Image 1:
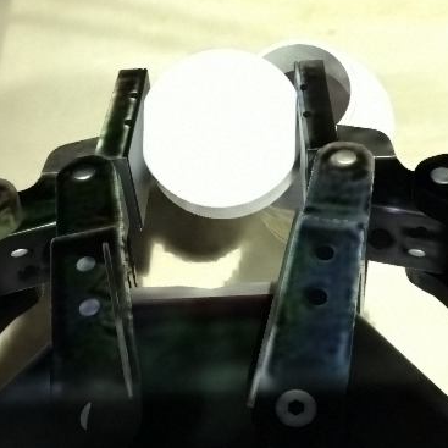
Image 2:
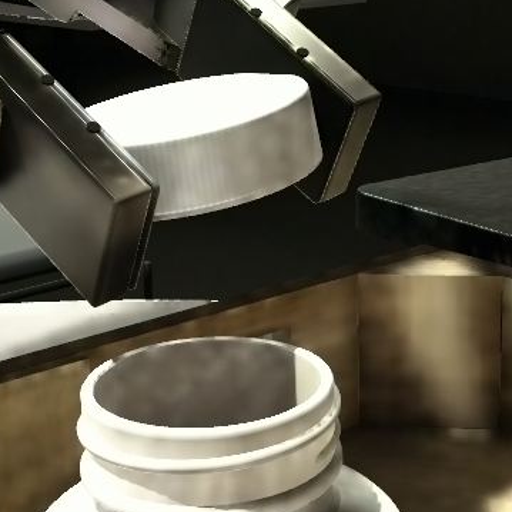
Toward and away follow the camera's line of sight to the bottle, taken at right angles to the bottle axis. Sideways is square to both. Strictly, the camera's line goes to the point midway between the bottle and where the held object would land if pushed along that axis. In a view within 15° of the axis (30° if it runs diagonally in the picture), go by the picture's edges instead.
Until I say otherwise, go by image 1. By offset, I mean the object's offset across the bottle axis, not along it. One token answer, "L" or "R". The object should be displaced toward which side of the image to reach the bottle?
R
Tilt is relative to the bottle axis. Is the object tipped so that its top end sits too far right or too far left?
right
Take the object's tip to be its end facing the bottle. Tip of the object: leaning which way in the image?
Left
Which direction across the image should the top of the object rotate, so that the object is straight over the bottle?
Left
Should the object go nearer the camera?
No
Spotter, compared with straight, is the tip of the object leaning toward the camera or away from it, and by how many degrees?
Away from the camera, 6°
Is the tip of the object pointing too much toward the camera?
No
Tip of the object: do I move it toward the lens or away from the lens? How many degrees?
Toward the lens, 6°
